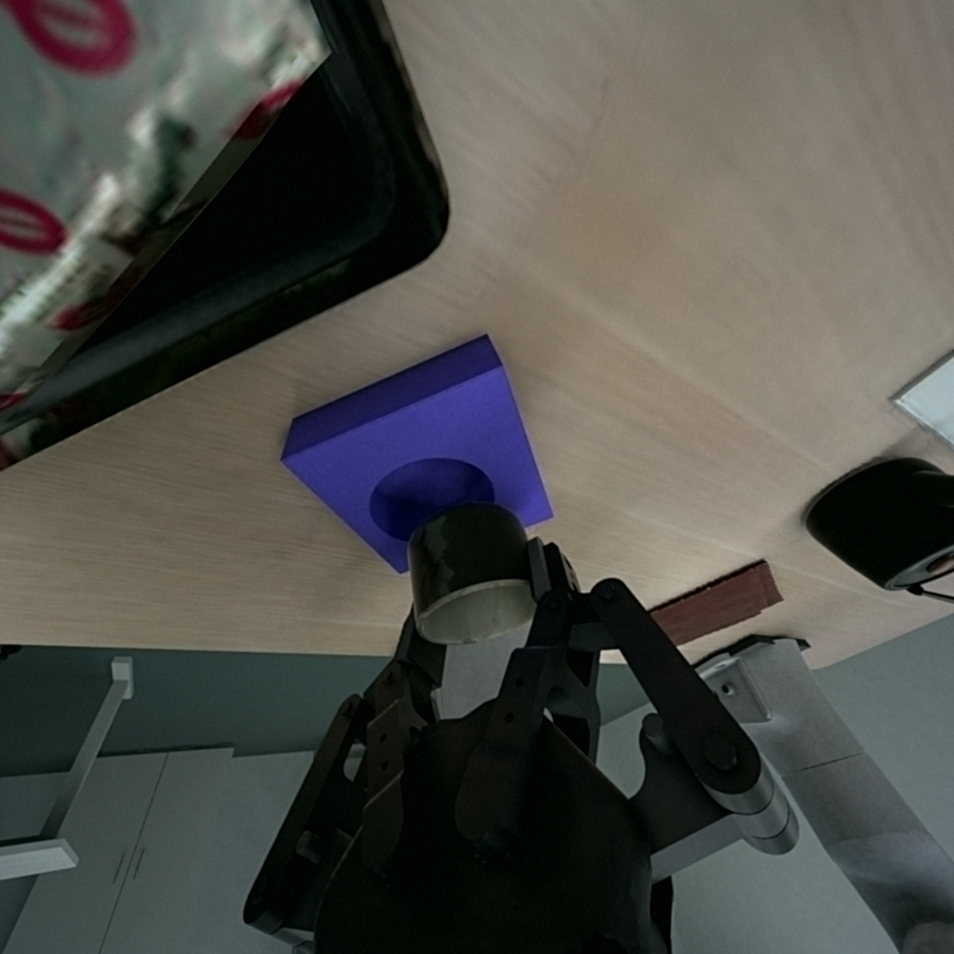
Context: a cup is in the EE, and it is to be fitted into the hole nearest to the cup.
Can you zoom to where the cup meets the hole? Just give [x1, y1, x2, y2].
[290, 350, 620, 680]
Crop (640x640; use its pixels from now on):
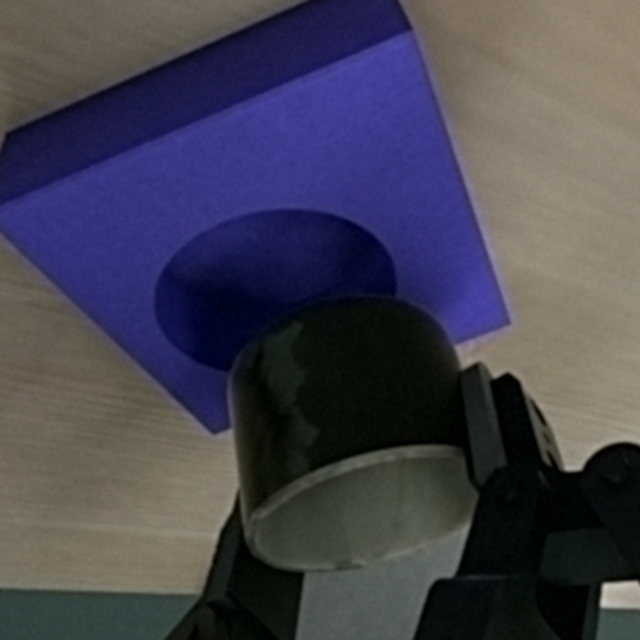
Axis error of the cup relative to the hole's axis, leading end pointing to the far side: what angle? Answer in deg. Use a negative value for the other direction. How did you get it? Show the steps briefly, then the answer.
Leading end at (338, 355)
30 mm back along its center line: (362, 460)
If it were straight, that would be at (358, 458)
The difference has a component of 3.8 px to the far side
At about 2.22 px/mm, that's 3.8 / 2.22 = 1.7 mm
Its back end leans asin(1.7 / 30) = 3° that way, so its leading end points to the near side
So: -3
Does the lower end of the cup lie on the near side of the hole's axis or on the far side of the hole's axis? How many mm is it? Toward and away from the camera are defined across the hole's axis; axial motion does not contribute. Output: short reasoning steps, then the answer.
Leading end at (338, 355), hole at (279, 301)
Gap along the axis ≈ 9.7 mm
Pushed straight in, it lands at (332, 326)
Its miss has a component of 34.3 px to the far side
Scale that way ≈ 2.52 px/mm
Offset = 34.3 / 2.52 = 13.6 mm
So: far side, 13.6 mm
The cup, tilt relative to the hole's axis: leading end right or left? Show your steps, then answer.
Leading end at (338, 355)
30 mm back along its center line: (362, 460)
If it were straight, that would be at (358, 458)
The difference has a component of 3.7 px right
At about 4.34 px/mm, that's 3.7 / 4.34 = 0.9 mm
Its back end leans asin(0.9 / 30) = 2° that way, so its leading end points left
So: left
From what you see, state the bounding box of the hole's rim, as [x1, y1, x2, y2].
[153, 208, 396, 375]
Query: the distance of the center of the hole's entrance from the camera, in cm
18.3 cm
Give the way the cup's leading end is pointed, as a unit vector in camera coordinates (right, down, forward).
[-0.21, -0.71, 0.67]
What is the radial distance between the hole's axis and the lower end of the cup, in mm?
18.6 mm
